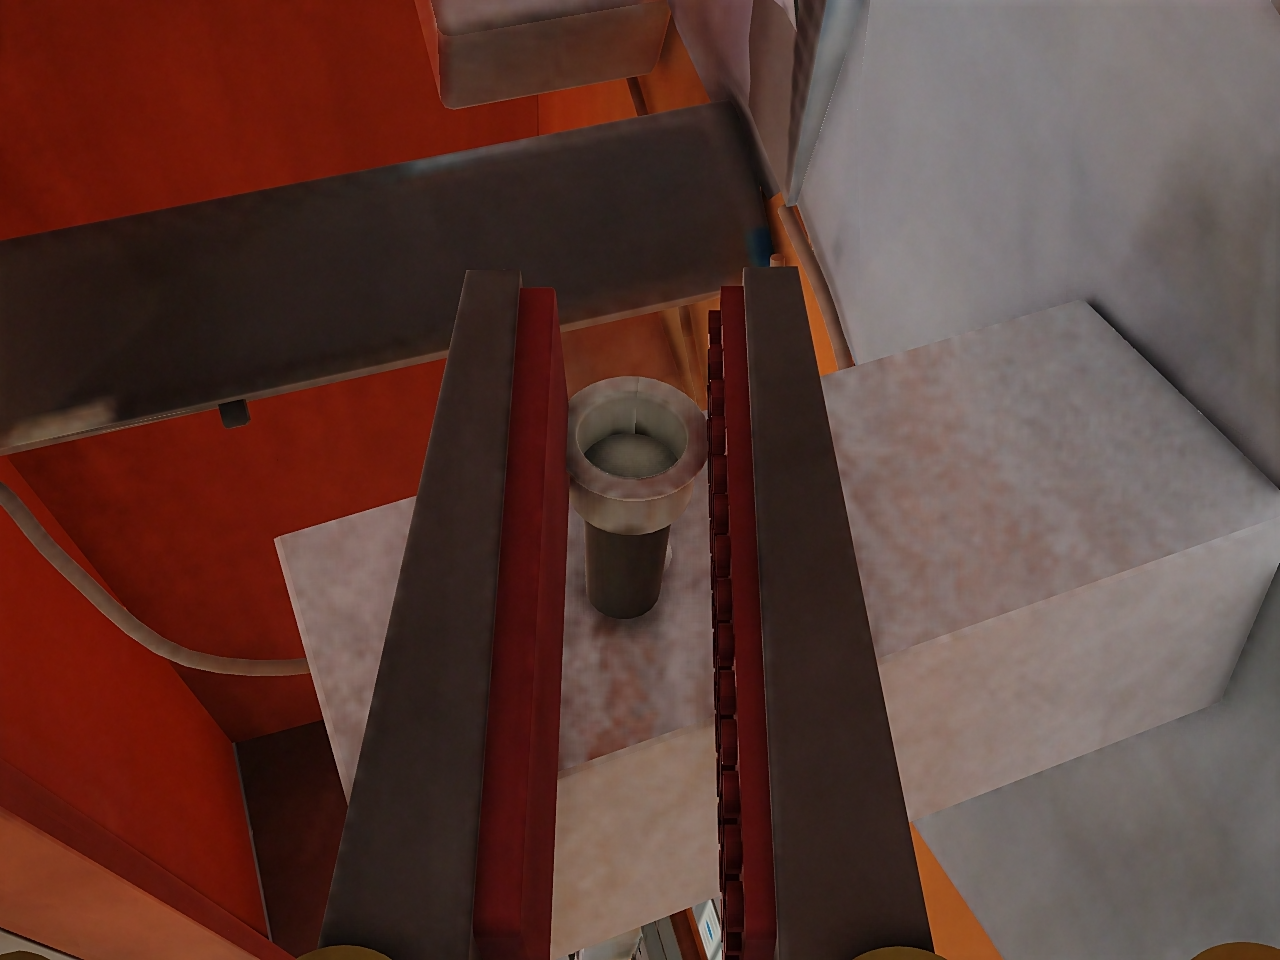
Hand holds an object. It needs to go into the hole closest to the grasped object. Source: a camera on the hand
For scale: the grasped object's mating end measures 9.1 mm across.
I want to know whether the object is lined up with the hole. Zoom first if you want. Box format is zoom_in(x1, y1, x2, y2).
zoom_in(390, 310, 860, 780)
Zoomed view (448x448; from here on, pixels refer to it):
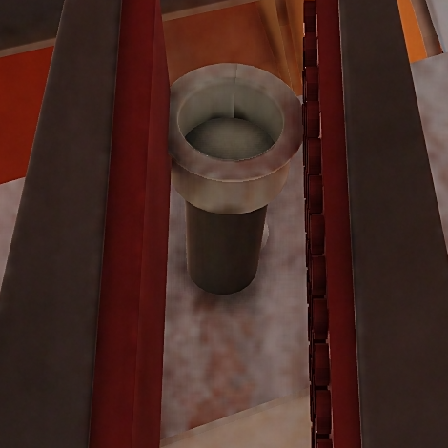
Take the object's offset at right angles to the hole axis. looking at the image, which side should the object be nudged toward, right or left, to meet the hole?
right
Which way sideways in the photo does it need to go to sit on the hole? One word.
right
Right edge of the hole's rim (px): (268, 230)
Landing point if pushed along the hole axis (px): (222, 276)
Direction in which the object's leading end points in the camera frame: [-0.04, 0.61, 0.79]
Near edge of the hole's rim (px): (228, 265)
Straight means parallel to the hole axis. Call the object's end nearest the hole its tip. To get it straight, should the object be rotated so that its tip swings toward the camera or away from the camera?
Toward the camera
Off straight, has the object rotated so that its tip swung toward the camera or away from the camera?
Away from the camera
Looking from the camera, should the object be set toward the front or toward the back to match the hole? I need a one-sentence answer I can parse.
It should be set toward the back.
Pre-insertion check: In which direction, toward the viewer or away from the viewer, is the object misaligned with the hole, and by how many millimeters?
Toward the viewer, 7 mm
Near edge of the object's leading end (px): (223, 297)
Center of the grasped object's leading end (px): (221, 267)
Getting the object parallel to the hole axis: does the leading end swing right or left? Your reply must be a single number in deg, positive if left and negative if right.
-4
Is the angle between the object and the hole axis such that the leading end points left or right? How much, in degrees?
4° left
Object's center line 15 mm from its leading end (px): (226, 190)
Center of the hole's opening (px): (226, 232)
